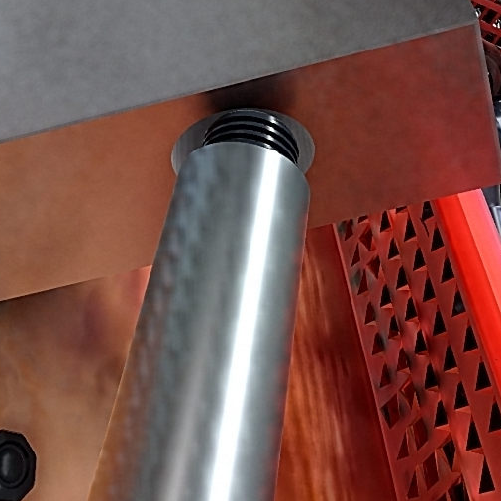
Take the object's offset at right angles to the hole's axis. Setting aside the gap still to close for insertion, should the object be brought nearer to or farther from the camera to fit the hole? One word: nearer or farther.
farther
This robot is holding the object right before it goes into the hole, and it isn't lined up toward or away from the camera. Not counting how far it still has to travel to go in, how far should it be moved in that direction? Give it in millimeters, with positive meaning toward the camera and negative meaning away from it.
-11.4 mm
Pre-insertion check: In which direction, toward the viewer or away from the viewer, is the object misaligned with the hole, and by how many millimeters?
Toward the viewer, 11.4 mm
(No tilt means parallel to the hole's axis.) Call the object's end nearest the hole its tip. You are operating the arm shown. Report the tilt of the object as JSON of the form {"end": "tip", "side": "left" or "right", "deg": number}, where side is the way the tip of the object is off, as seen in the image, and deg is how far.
{"end": "tip", "side": "right", "deg": 13}
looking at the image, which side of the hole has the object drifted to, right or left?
right
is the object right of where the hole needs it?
yes
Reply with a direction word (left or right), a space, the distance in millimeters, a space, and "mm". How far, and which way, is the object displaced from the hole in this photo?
right 2.3 mm
